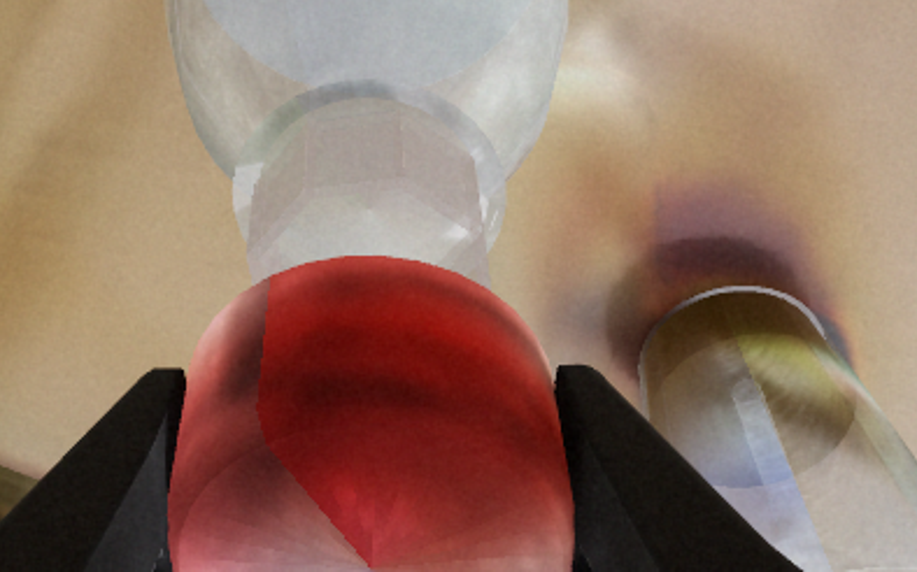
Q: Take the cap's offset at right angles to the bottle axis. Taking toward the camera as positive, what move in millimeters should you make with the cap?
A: -7.1 mm
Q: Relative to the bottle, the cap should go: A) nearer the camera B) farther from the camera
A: B
